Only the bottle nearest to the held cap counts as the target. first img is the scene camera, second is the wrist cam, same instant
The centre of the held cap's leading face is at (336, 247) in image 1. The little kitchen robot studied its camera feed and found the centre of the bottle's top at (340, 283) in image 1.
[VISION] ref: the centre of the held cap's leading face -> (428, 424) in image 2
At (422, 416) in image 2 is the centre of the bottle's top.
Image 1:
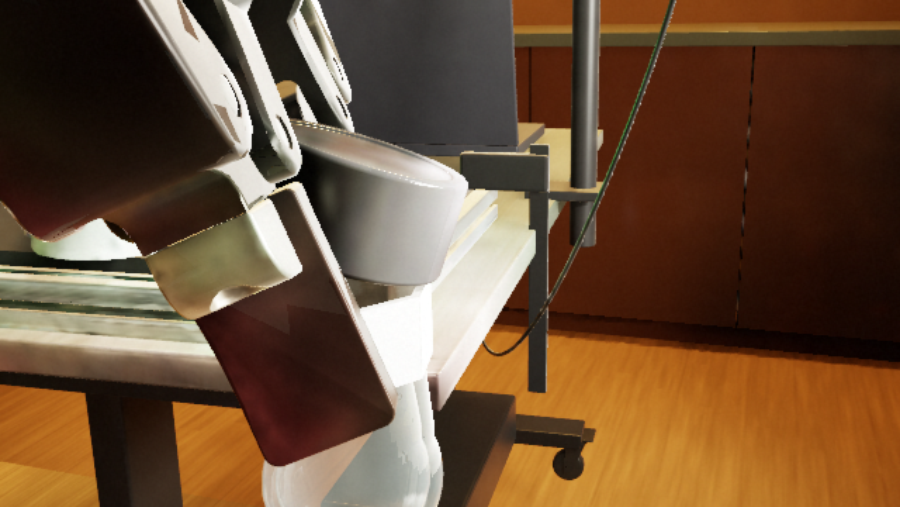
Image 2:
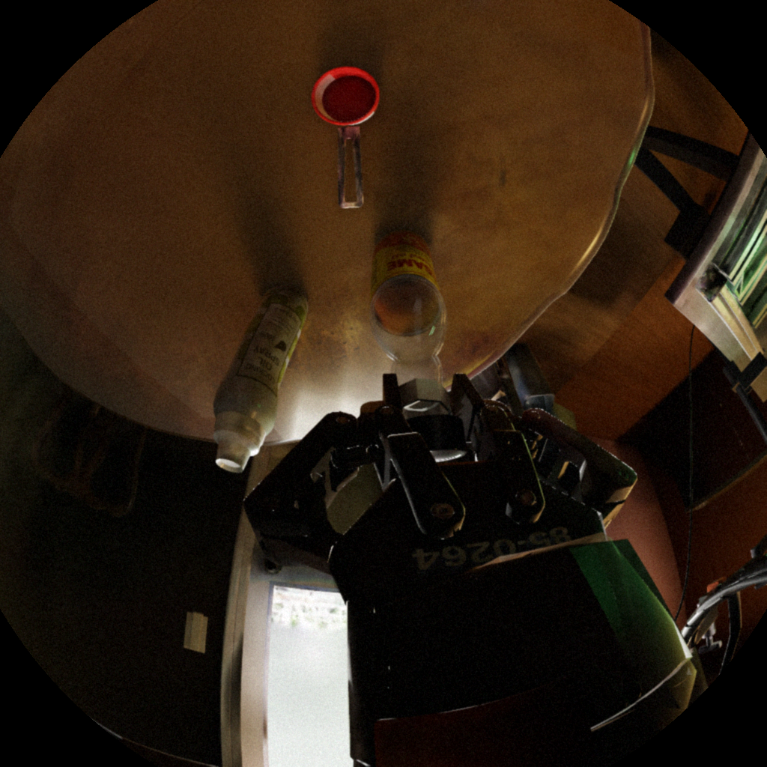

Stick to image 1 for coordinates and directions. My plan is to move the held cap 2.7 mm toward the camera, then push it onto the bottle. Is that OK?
Not yet. Tilt the held cap's back end 18° left, pivoting on its leading end. Then make that move, and push it straight on.

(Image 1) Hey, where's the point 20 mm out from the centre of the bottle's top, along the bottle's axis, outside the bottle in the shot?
(333, 163)

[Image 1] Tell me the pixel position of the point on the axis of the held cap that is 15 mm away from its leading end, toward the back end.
(360, 161)

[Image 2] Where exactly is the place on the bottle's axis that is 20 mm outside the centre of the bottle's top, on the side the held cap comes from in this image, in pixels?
(426, 449)

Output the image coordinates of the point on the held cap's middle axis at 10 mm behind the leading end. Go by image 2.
(430, 443)

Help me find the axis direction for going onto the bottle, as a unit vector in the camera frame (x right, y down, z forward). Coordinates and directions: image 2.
[-0.01, -0.74, 0.67]

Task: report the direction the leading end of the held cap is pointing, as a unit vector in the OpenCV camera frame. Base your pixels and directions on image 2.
[-0.04, -0.91, 0.41]

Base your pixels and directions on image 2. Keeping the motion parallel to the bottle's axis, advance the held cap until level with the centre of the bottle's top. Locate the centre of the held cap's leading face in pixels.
(427, 415)

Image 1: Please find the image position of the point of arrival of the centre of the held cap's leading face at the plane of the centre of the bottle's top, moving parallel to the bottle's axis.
(338, 279)

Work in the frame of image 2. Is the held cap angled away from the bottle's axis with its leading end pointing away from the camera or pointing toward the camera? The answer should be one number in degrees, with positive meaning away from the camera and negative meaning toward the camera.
-18
